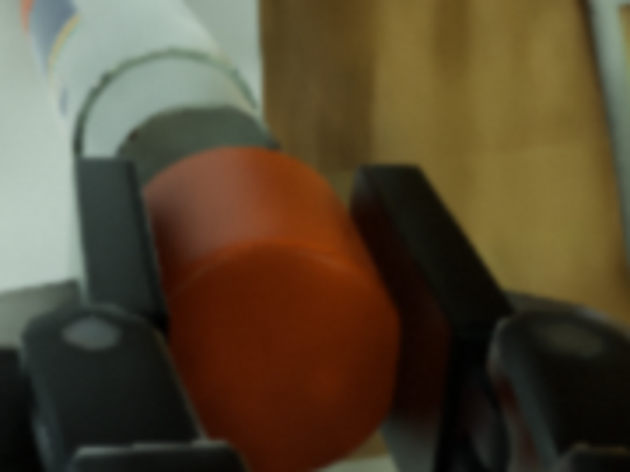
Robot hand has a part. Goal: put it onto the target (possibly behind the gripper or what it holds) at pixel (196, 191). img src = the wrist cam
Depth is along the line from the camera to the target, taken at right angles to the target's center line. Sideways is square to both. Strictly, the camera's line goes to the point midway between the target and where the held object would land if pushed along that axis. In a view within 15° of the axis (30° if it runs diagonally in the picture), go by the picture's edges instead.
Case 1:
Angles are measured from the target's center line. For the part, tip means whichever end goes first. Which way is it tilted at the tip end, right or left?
right
